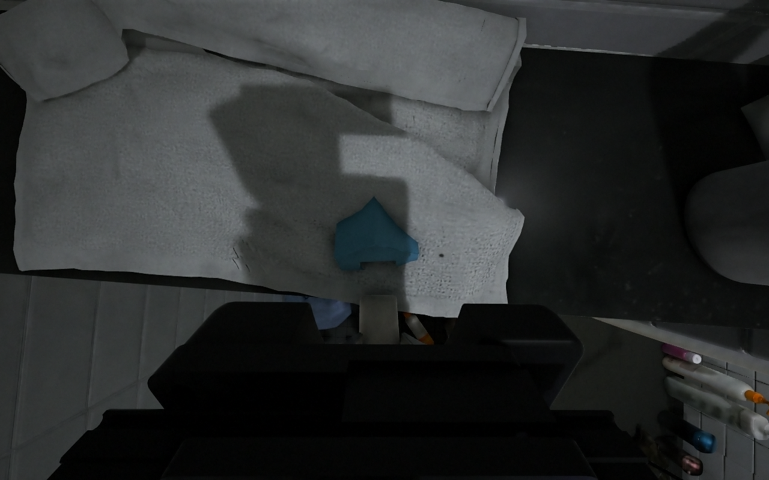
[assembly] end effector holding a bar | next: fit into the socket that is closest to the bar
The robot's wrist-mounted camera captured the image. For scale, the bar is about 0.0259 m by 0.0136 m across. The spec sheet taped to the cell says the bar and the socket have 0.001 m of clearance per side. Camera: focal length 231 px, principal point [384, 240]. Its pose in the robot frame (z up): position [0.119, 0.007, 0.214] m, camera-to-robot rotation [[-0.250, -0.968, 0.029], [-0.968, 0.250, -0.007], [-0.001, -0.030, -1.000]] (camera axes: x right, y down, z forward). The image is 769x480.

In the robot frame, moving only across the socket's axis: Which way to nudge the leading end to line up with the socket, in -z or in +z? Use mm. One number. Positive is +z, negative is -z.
5.7
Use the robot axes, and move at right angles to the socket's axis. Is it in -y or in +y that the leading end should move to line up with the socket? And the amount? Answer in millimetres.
1.3 mm -y
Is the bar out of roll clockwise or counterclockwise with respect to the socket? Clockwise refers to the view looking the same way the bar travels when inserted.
Clockwise
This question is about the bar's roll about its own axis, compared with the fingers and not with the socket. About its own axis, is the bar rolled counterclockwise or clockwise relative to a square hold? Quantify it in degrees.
6° clockwise
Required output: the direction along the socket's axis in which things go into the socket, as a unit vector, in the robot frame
[0.88, -0.19, -0.44]
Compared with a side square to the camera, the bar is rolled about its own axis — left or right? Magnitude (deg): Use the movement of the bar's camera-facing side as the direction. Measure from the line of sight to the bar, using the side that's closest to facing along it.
6° right
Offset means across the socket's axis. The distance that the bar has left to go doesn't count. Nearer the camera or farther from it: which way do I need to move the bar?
Nearer the camera.
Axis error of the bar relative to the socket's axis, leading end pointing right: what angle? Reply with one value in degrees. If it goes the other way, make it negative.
-1
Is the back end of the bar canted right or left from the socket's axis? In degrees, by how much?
1° right
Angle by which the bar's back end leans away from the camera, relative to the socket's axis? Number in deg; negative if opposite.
-2
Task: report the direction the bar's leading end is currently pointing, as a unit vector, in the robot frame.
[0.86, -0.17, -0.48]
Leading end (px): [377, 296]
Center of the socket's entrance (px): [377, 265]
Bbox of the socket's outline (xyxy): [357, 260, 396, 269]
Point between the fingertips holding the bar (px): [380, 337]
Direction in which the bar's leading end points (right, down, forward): [-0.06, -0.86, 0.50]
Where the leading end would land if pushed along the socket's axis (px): [377, 268]
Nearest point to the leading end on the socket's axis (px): [378, 294]
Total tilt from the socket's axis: 2°
